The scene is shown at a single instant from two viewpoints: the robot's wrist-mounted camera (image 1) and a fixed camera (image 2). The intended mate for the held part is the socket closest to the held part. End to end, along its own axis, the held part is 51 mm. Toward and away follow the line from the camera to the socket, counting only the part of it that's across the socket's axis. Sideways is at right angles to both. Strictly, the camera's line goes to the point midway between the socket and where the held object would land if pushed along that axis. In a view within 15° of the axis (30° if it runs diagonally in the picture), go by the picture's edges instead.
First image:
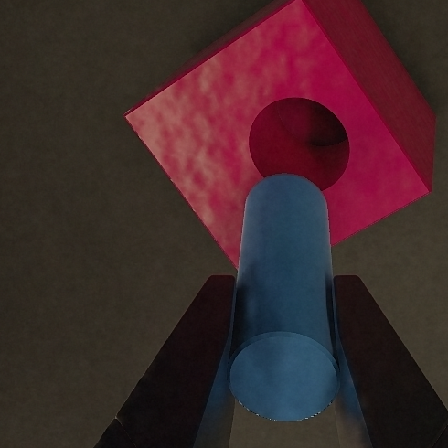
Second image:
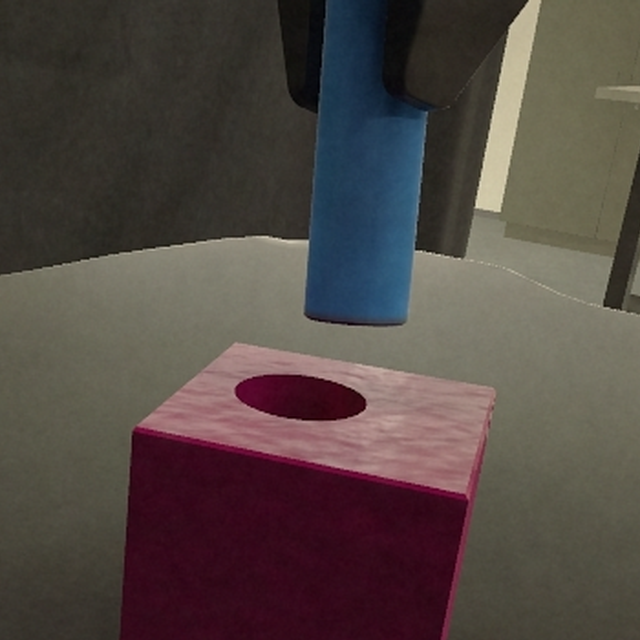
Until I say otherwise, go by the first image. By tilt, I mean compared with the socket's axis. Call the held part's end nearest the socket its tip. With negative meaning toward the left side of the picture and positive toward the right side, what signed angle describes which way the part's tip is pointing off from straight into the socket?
-11°
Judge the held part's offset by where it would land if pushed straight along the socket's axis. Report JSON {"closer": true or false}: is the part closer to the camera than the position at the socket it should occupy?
{"closer": false}
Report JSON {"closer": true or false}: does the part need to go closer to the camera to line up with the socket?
{"closer": true}
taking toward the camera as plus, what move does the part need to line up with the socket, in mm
+9 mm
